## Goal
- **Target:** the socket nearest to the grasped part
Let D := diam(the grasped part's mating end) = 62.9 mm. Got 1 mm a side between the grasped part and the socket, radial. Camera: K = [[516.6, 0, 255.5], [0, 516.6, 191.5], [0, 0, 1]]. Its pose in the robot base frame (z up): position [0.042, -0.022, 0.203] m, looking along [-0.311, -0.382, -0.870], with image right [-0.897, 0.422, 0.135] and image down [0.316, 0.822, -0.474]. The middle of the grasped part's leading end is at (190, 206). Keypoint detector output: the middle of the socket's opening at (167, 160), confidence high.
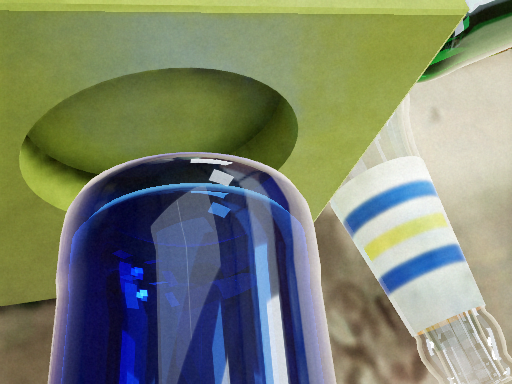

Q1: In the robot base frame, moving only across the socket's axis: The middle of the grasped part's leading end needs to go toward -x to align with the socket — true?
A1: No

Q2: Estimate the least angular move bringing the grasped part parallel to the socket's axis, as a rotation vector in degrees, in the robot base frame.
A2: [-1, 0, 9]
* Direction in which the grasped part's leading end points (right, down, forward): [-0.09, -0.87, 0.48]
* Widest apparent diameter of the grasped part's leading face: 215 px
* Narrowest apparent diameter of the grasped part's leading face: 101 px

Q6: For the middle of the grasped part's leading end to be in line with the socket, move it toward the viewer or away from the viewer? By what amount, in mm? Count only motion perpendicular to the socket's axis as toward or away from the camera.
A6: Toward, 15.8 mm
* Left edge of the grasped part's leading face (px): (83, 212)
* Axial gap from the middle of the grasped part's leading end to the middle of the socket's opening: 5.5 mm
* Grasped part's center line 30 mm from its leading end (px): (193, 318)

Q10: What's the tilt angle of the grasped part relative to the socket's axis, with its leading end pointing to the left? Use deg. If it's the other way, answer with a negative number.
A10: -8

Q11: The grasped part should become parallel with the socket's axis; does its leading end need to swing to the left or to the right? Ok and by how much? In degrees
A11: Left, 8 degrees

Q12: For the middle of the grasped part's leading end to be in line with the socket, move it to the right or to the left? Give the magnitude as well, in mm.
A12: Left, 3.5 mm

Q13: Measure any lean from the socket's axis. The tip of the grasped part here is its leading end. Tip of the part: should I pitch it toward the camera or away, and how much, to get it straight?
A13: Toward, 2°

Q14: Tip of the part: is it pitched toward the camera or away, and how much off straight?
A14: Away, 2°

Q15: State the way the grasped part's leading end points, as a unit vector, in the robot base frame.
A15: [-0.35, -0.94, -0.02]
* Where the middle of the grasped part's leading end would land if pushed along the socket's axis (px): (187, 188)
